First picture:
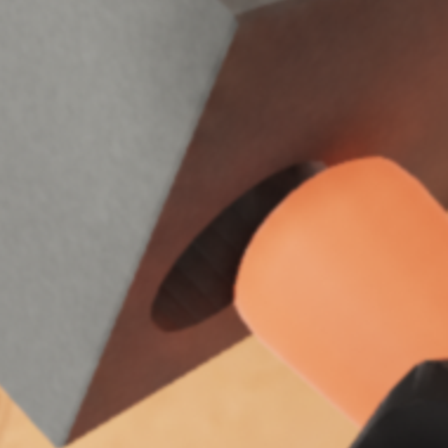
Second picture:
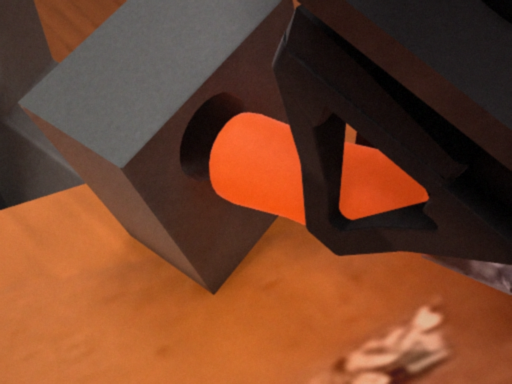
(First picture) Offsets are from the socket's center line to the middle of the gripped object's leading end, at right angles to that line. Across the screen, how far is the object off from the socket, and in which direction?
8.9 mm to the right

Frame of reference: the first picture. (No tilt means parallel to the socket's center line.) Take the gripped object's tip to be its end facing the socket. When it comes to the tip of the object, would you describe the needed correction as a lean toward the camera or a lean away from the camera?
Toward

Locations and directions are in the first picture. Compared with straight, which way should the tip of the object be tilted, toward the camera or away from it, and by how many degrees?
Toward the camera, 9°

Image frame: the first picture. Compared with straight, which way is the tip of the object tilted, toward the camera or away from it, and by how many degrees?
Away from the camera, 9°

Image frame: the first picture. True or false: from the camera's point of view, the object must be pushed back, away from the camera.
False

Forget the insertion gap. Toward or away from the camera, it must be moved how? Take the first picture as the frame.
Toward the camera
